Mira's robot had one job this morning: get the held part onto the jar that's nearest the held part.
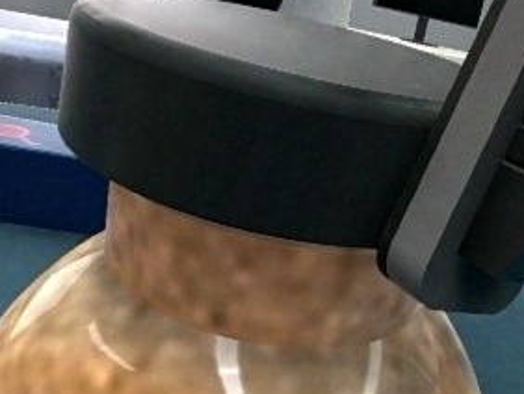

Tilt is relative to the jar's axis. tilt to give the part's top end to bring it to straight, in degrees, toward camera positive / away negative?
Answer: -3.3°
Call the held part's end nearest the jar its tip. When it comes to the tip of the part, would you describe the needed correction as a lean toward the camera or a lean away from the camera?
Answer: Toward
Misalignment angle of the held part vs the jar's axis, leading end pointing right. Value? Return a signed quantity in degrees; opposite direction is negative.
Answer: -1.0
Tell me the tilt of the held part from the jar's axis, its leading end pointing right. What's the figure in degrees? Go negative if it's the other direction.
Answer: -1.0
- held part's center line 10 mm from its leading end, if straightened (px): (302, 84)
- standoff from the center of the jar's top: 6.7 mm
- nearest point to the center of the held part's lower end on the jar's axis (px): (295, 140)
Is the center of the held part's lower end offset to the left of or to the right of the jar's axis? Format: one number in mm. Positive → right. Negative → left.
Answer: -0.6
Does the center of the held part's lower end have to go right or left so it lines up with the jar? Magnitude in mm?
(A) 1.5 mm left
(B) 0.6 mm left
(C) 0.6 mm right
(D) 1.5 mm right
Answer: C
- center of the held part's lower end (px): (289, 147)
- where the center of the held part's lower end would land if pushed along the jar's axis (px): (281, 189)
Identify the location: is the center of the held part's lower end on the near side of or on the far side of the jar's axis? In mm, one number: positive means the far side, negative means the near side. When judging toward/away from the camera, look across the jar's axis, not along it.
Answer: -5.6
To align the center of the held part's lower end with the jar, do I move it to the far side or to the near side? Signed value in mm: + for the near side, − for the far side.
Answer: -5.6
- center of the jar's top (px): (287, 179)
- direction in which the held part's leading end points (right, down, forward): [-0.24, 0.94, 0.26]
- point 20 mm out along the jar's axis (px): (311, 60)
